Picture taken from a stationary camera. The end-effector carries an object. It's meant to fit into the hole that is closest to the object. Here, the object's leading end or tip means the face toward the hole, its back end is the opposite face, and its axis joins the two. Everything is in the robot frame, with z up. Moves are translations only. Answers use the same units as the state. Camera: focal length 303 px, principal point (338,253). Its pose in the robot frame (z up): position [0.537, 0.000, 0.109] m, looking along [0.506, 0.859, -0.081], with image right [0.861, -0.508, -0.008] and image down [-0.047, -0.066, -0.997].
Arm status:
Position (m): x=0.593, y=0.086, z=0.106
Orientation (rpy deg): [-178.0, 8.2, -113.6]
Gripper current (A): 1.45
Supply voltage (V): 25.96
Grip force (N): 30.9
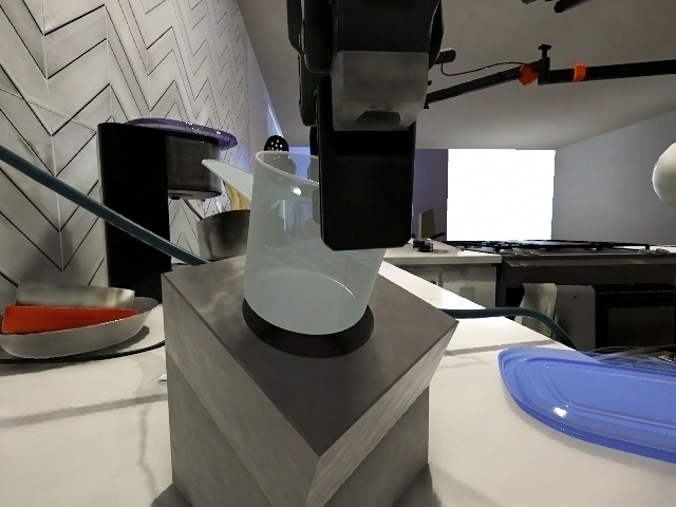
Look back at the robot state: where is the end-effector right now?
x=0.593, y=0.086, z=0.106

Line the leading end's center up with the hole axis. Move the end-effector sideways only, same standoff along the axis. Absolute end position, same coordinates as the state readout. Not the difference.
x=0.593, y=0.081, z=0.104
